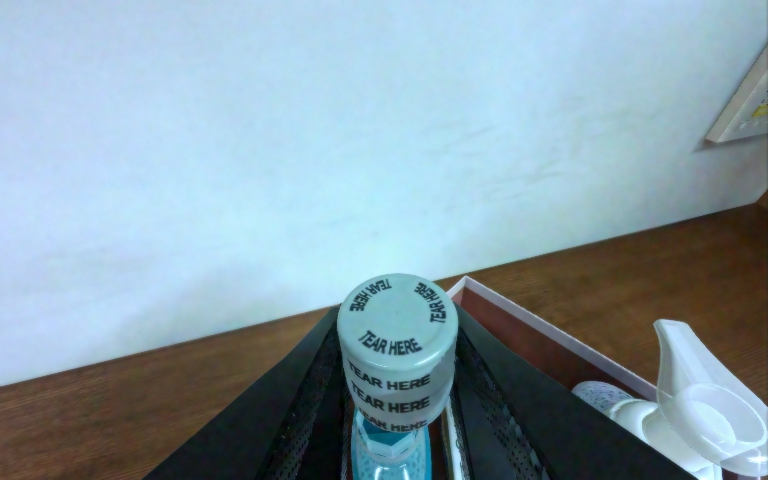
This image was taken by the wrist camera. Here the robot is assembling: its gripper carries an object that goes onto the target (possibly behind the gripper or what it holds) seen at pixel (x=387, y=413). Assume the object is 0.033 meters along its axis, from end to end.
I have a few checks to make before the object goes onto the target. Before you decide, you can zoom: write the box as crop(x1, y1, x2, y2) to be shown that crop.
crop(250, 190, 540, 480)
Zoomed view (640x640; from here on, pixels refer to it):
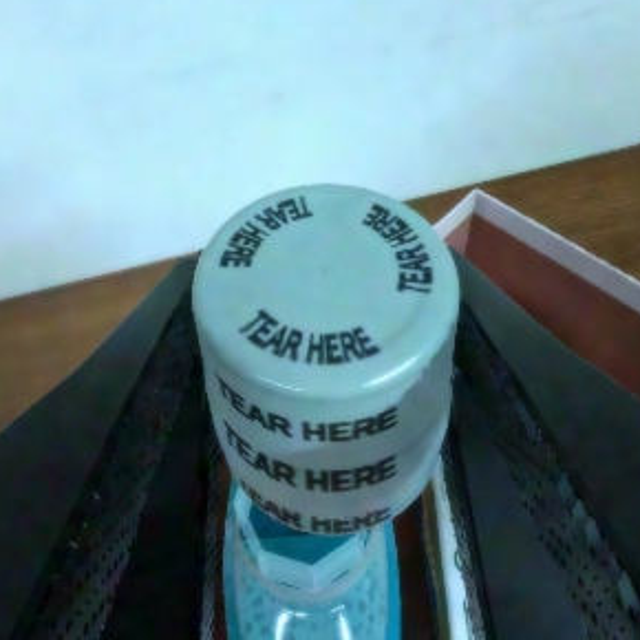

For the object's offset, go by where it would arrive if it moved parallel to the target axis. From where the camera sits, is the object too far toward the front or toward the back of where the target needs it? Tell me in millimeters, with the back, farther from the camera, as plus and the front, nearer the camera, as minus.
-3.9 mm

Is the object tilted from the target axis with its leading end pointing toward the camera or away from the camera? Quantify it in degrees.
toward, 4°
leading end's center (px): (330, 416)
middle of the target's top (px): (303, 492)
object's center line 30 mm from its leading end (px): (324, 282)
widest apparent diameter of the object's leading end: 220 px
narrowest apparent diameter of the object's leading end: 214 px
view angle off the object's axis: 28°
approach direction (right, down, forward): [0.05, 0.76, 0.64]
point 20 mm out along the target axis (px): (298, 447)
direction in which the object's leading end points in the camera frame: [0.06, 0.81, 0.59]
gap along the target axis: 39.1 mm
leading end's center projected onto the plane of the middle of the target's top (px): (333, 512)
